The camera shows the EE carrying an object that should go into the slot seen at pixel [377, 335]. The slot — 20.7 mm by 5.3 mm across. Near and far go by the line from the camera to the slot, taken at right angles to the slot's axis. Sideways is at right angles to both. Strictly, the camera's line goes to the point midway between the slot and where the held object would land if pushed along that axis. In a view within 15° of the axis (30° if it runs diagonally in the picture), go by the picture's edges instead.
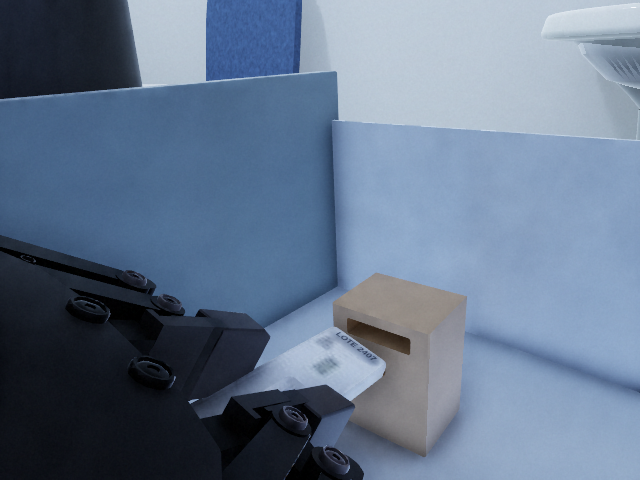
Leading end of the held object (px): (358, 349)
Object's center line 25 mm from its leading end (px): (299, 387)
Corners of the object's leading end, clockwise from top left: (334, 324), (389, 363), (384, 375), (330, 336)
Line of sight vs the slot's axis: 44 degrees
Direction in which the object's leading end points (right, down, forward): [0.64, -0.21, 0.74]
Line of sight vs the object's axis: 44 degrees
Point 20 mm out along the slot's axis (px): (335, 372)
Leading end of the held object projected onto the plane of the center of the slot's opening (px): (363, 344)
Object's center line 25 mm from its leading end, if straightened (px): (302, 397)
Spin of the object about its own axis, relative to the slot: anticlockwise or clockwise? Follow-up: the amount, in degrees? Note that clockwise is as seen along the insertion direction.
Clockwise, 15 degrees
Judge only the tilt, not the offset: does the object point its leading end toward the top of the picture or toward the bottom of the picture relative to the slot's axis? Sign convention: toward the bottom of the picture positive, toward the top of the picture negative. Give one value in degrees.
5
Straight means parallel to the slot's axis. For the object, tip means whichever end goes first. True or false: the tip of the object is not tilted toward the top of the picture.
True
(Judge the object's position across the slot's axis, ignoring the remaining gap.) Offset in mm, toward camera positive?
-6.5 mm
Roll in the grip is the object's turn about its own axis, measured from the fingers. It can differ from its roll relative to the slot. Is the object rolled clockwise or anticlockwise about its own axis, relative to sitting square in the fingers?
Anticlockwise
